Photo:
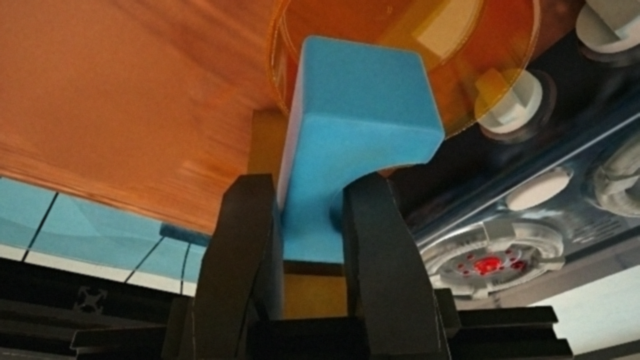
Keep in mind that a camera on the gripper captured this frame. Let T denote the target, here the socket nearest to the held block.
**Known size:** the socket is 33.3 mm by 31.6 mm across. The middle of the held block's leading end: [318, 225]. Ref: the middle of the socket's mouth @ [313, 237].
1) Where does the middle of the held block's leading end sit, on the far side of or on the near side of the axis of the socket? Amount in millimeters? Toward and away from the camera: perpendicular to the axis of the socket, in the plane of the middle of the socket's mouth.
4 mm to the near side
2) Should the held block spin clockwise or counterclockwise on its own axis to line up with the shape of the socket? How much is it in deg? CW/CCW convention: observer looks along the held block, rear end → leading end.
1° counterclockwise
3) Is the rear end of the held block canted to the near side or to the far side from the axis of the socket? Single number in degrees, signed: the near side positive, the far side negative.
1
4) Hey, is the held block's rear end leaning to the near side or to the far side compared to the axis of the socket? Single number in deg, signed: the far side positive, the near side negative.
-1
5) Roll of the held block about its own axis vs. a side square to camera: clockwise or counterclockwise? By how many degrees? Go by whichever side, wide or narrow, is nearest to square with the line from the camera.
18° counterclockwise
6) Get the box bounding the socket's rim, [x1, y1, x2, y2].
[269, 201, 358, 277]
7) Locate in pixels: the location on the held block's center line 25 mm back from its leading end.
[334, 182]
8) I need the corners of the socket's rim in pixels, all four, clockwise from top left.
[272, 201], [350, 208], [358, 277], [269, 273]
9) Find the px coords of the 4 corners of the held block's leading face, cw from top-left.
[277, 188], [356, 195], [364, 266], [273, 260]
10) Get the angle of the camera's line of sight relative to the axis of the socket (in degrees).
32
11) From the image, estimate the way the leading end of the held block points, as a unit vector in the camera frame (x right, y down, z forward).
[-0.19, 0.61, 0.77]
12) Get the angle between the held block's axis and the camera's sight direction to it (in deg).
33
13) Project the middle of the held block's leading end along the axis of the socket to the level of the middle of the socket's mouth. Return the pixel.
[311, 245]
